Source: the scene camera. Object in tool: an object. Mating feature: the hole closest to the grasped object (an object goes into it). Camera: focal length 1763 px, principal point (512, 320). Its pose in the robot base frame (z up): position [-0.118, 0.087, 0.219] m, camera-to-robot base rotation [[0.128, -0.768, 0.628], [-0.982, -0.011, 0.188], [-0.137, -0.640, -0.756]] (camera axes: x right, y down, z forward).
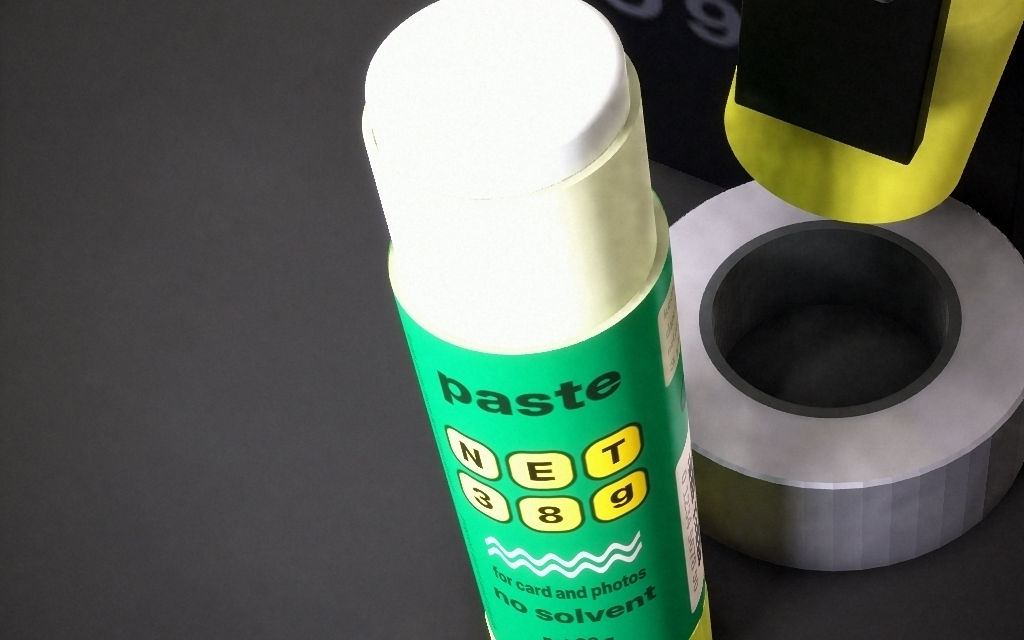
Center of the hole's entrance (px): (828, 314)
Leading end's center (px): (843, 136)
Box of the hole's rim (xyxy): [711, 228, 948, 407]
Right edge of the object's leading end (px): (963, 154)
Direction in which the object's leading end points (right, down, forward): [-0.10, 0.64, 0.76]
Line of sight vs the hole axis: 40 deg
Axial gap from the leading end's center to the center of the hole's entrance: 37.9 mm
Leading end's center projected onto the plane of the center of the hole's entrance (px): (842, 326)
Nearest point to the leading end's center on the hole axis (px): (828, 123)

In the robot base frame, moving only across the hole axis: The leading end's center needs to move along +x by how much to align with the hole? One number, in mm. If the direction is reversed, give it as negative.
2.3

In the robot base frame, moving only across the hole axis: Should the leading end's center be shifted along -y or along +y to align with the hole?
+y

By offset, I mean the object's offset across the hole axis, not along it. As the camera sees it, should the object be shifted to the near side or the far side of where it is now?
the far side

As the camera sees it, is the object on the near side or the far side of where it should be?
the near side

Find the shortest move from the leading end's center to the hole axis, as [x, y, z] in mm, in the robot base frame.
[2.3, 2.0, 0.0]

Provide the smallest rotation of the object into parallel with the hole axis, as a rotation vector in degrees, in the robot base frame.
[-13, -2, 0]

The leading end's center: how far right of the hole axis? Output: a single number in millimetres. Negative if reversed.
2.0

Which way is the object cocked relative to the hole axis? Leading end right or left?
Left
